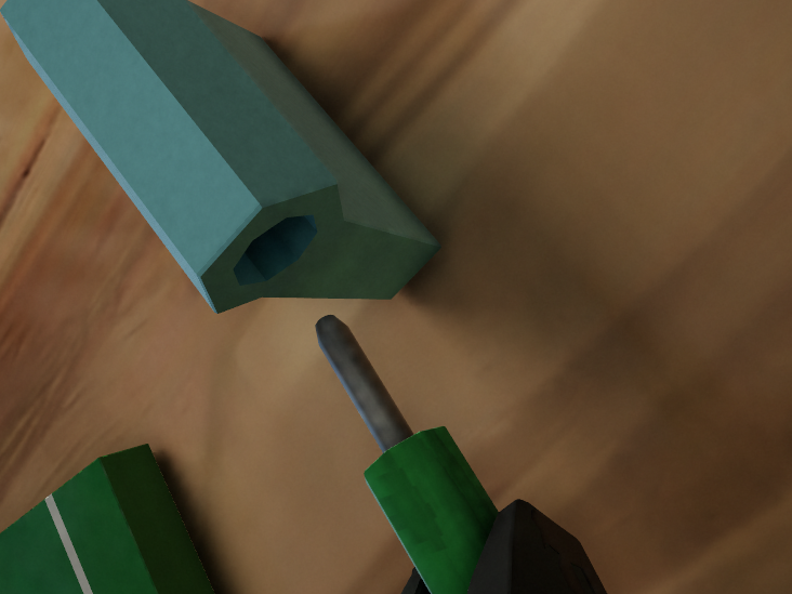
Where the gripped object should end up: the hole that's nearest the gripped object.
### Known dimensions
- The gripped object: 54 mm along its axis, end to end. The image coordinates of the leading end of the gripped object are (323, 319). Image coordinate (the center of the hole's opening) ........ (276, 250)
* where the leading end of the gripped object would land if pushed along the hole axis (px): (289, 275)
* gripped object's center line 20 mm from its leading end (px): (392, 433)
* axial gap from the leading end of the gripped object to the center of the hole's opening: 0.90 cm
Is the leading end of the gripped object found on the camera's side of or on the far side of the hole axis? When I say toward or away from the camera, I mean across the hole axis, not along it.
far side
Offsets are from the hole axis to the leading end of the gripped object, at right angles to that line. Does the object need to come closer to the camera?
Yes.
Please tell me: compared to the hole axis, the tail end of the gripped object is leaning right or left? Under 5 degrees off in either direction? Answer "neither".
left
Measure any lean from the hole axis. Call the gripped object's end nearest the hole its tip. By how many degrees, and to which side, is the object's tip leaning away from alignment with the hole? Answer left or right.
7 degrees, right
